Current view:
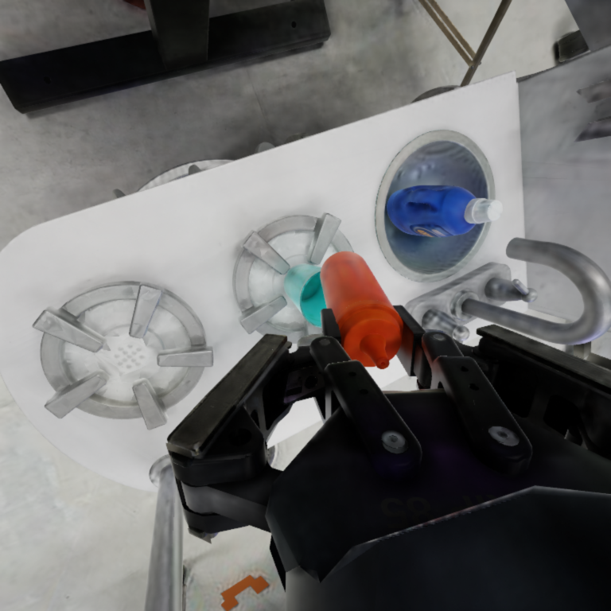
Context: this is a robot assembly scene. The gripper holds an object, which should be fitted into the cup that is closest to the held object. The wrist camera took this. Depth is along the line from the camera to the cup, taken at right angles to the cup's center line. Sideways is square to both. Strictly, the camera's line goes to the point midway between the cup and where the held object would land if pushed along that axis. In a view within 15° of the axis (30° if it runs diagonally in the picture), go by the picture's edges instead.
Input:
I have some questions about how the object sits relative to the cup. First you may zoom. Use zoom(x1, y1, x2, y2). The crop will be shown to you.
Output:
zoom(261, 150, 611, 500)
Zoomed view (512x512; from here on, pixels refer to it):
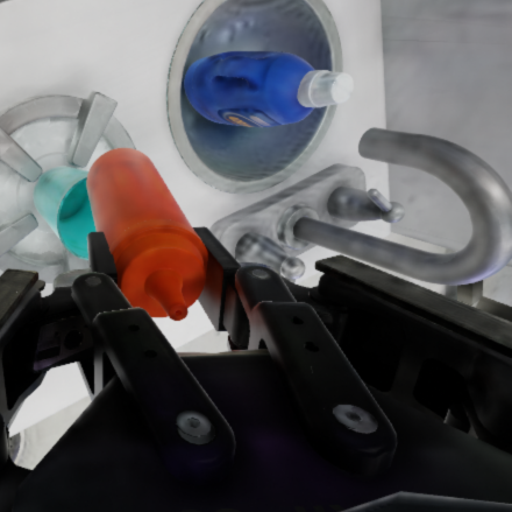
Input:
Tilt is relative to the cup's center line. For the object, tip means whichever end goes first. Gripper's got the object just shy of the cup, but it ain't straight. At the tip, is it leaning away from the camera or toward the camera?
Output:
Away
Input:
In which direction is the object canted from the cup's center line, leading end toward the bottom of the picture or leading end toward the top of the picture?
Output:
up
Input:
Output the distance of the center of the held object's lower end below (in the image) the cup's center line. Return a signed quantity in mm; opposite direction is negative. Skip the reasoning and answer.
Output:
-22.6
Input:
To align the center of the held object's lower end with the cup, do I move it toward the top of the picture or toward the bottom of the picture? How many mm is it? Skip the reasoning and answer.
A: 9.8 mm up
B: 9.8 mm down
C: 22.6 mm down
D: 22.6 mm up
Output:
C
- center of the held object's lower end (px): (121, 181)
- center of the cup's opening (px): (99, 218)
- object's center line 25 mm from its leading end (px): (129, 199)
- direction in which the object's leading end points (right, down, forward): [-0.03, -0.42, 0.91]
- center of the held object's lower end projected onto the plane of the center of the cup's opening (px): (108, 176)
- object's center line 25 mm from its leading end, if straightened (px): (145, 191)
